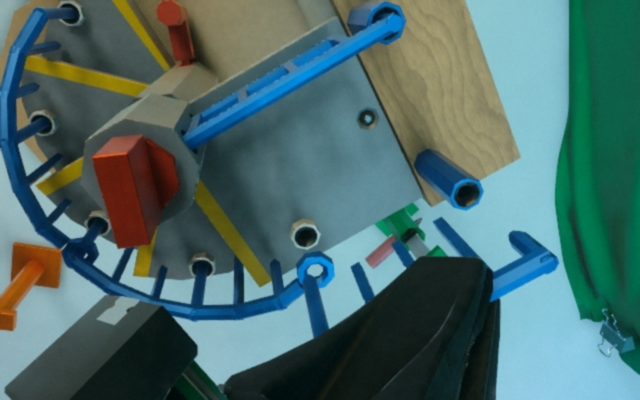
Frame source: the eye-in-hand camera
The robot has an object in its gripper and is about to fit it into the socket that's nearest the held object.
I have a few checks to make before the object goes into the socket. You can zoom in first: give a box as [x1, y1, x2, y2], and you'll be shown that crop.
[250, 240, 350, 340]
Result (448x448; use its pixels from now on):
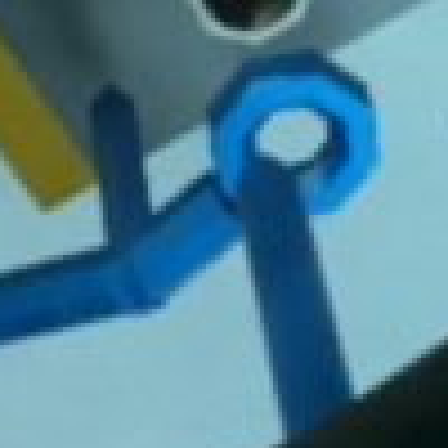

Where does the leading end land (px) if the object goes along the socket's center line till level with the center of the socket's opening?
(252,126)

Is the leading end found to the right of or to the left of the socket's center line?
left

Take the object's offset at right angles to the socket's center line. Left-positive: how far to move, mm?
-3.5 mm

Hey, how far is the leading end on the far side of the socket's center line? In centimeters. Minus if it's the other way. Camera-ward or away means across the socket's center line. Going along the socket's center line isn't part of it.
-0.37

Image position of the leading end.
(262,165)

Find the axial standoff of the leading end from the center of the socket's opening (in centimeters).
0.71

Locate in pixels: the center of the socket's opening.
(295,148)

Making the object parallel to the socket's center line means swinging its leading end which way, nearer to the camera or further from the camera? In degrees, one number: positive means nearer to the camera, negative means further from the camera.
0

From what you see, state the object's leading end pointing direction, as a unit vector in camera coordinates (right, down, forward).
[-0.15, -0.38, 0.91]

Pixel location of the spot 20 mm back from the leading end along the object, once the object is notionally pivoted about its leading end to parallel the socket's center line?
(294,293)
